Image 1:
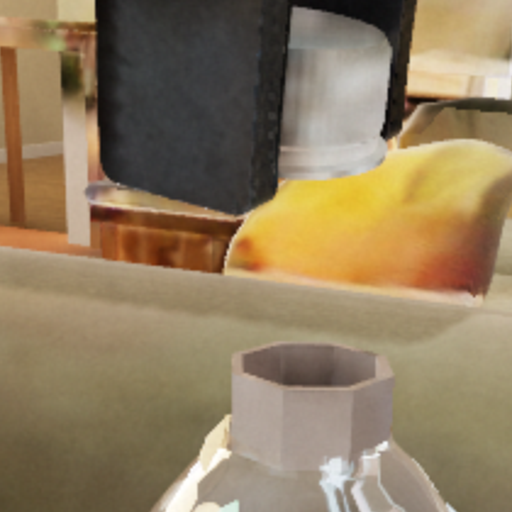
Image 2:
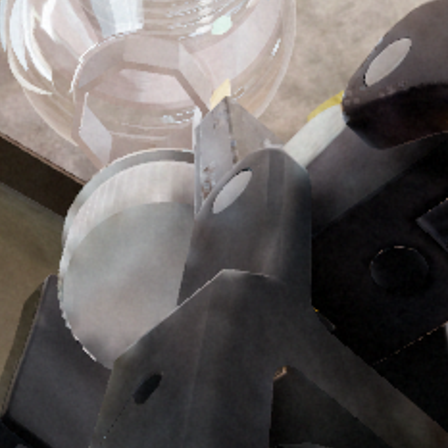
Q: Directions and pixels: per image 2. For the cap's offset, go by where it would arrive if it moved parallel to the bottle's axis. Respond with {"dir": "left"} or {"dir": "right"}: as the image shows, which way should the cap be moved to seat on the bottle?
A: {"dir": "left"}
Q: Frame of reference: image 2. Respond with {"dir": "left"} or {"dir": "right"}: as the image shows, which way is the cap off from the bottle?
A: {"dir": "right"}
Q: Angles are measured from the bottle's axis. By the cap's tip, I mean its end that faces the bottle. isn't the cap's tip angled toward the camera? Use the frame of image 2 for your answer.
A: no
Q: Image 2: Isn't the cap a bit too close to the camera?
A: No
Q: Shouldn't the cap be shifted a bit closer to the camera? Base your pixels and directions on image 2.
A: Yes
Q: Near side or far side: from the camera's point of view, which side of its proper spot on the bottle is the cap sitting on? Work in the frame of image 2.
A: Far side
